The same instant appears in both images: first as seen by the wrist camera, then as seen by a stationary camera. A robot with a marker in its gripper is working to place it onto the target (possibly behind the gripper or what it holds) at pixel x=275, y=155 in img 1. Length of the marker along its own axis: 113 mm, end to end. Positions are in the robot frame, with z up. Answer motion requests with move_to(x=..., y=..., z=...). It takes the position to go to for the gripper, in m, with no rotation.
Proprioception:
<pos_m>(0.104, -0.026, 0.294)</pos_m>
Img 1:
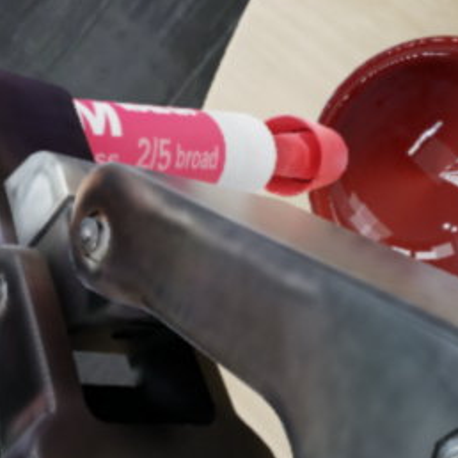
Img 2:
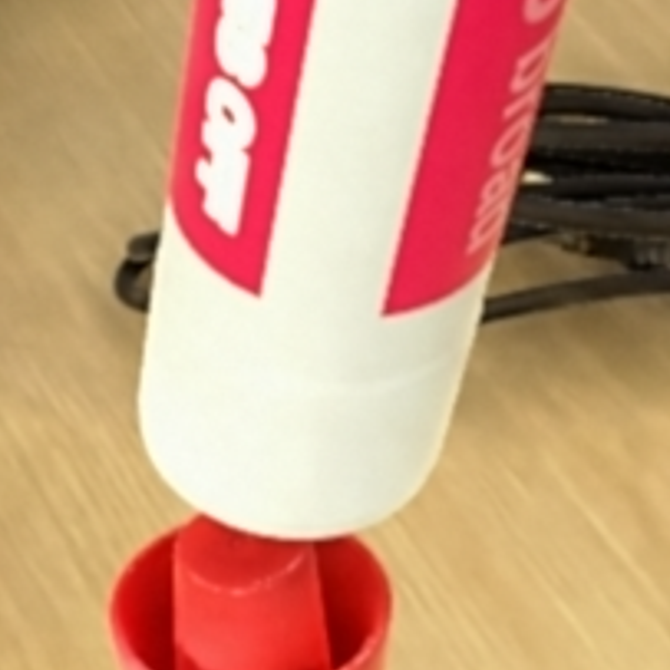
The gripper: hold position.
move_to(x=0.104, y=-0.026, z=0.294)
